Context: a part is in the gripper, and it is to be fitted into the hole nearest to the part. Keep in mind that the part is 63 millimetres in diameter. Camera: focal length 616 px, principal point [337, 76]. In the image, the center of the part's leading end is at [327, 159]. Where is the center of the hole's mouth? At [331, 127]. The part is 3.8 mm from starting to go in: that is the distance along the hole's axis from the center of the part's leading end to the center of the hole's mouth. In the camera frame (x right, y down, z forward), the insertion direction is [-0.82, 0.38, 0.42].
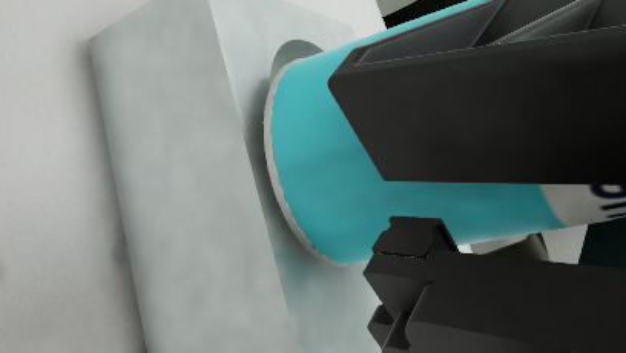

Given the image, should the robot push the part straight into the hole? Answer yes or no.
No. Tilt the part's tail end 6 deg toward the top of the picture, pivoting on its leading end. Shift the part 8.9 mm toward the top of the picture and 17.8 mm further from the camera. Then slide it straight in.
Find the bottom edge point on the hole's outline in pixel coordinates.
[368, 217]
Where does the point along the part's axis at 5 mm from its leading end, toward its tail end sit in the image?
[341, 155]
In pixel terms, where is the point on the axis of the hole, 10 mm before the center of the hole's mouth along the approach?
[356, 116]
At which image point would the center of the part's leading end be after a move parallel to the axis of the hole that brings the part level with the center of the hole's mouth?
[317, 163]
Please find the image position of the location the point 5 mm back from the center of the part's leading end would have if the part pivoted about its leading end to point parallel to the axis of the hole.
[340, 153]
